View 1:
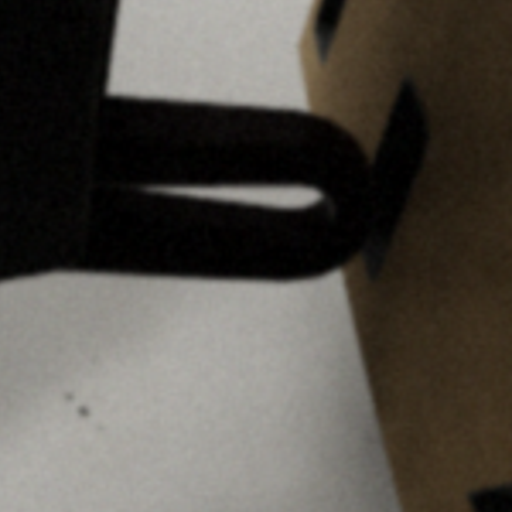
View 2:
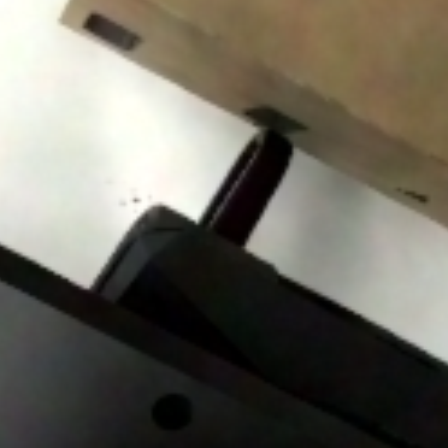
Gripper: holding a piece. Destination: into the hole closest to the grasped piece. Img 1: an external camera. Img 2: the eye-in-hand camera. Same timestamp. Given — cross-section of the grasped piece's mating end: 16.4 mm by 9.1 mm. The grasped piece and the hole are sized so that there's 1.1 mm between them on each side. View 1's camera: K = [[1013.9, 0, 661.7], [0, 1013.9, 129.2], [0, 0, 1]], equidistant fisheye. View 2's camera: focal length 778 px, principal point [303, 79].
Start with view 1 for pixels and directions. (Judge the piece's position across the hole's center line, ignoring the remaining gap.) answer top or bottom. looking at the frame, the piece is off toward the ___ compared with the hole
bottom
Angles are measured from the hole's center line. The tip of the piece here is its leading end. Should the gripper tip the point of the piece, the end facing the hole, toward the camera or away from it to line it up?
Away from it
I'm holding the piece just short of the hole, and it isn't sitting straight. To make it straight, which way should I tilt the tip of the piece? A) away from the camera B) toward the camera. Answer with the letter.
A
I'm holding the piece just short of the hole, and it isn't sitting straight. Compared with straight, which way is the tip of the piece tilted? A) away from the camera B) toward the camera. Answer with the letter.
B
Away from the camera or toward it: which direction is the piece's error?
Toward the camera.
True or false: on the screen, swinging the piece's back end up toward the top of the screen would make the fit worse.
False
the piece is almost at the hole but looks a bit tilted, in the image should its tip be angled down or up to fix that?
its tip should be angled down.
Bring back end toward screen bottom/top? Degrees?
Toward screen top, 4°
